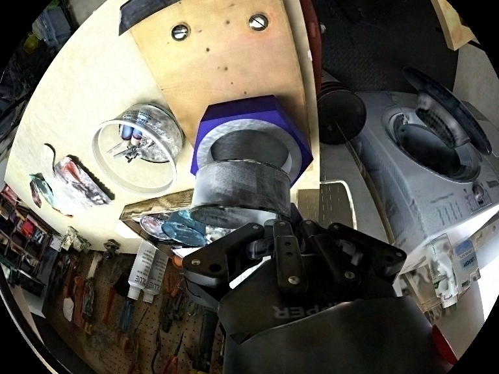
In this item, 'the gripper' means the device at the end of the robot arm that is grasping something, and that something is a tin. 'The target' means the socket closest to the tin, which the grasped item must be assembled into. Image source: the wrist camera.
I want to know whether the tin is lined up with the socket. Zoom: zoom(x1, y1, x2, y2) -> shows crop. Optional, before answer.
zoom(170, 70, 360, 260)
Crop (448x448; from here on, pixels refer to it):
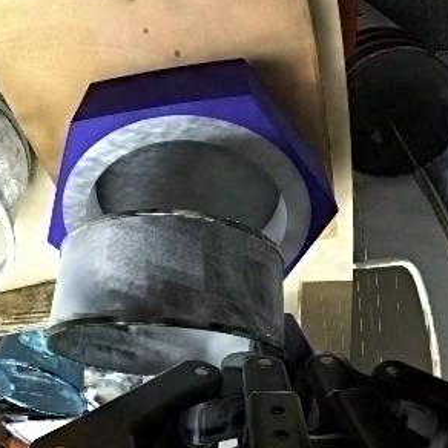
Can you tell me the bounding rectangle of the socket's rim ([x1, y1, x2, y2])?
[86, 140, 286, 289]
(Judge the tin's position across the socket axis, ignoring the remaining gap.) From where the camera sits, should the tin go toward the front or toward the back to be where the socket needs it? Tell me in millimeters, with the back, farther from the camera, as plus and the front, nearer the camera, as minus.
+4.2 mm
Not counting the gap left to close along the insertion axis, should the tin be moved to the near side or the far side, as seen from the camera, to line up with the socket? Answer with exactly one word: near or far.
far
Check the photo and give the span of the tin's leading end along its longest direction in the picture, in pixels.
224 px
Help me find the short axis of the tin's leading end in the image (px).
94 px
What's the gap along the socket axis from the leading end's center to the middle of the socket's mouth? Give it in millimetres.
27.1 mm
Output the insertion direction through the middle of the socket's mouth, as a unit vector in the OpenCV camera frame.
[0.03, -0.75, 0.66]
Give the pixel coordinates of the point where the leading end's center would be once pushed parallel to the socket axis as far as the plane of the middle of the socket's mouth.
(175, 218)
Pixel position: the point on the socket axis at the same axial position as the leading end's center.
(183, 273)
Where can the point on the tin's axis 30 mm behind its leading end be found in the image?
(166, 343)
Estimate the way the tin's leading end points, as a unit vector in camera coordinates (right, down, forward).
[0.06, -0.92, 0.39]
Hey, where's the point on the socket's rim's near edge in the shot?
(192, 139)
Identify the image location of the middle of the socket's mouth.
(185, 226)
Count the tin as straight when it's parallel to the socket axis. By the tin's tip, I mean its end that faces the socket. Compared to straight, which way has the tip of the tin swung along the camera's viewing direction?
Toward the camera
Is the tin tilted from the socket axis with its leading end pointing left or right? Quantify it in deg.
0°
